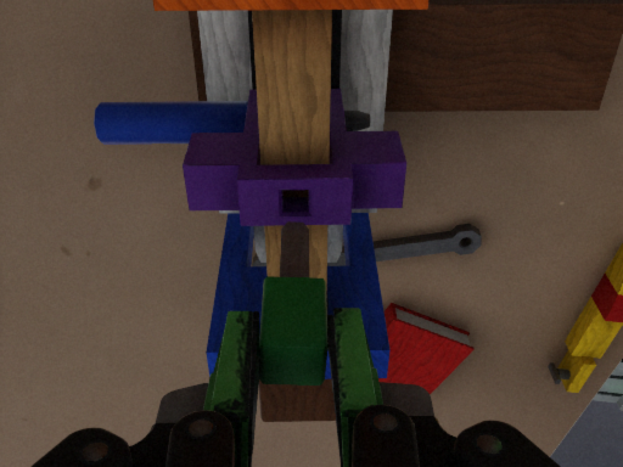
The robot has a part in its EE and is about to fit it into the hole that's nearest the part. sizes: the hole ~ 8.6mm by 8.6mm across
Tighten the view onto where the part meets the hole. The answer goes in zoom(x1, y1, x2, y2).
zoom(220, 160, 370, 310)
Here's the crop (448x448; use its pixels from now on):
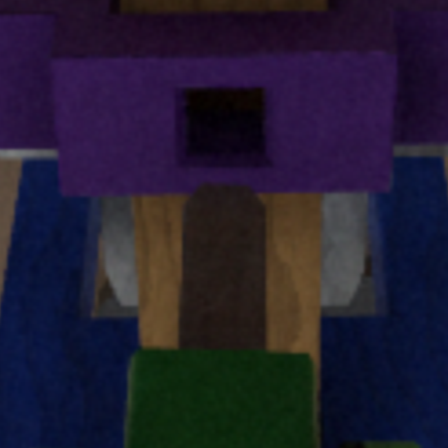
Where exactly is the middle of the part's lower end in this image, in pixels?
[224, 202]
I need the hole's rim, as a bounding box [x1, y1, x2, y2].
[179, 89, 269, 163]
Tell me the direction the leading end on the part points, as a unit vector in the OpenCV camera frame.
[-0.01, -0.64, 0.77]
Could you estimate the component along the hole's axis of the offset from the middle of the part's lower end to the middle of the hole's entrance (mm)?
13.0
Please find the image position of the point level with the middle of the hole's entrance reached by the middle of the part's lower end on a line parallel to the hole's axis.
[224, 128]
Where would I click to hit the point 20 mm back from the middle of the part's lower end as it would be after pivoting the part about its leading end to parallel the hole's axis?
[223, 332]
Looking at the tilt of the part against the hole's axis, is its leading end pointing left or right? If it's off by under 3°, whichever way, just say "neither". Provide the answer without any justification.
neither
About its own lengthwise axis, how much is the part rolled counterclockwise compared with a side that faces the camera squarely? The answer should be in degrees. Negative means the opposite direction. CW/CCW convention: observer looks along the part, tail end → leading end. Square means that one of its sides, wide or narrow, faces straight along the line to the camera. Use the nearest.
-1.2
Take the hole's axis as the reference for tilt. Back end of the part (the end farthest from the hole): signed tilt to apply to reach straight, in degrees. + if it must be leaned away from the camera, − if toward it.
-2.8°
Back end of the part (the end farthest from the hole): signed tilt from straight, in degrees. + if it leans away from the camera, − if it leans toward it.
2.8°
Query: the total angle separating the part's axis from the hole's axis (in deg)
2.8
